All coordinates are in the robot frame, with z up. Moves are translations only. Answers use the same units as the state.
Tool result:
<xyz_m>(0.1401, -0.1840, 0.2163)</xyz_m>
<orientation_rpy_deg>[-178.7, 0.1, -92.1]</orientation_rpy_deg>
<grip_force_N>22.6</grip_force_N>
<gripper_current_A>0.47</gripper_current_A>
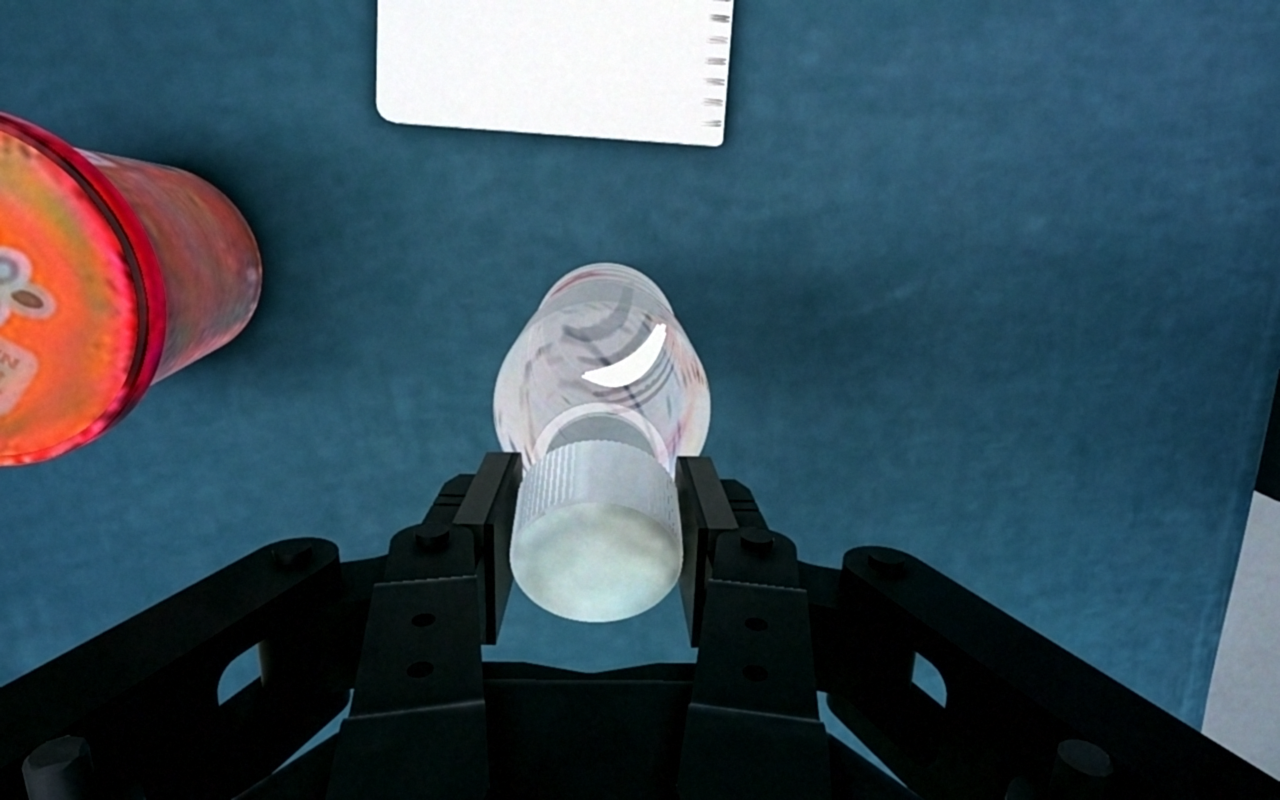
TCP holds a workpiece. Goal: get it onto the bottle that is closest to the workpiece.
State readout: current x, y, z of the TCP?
(0.1401, -0.1840, 0.2163)
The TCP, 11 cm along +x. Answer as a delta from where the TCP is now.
(0.1100, 0.0000, 0.0000)
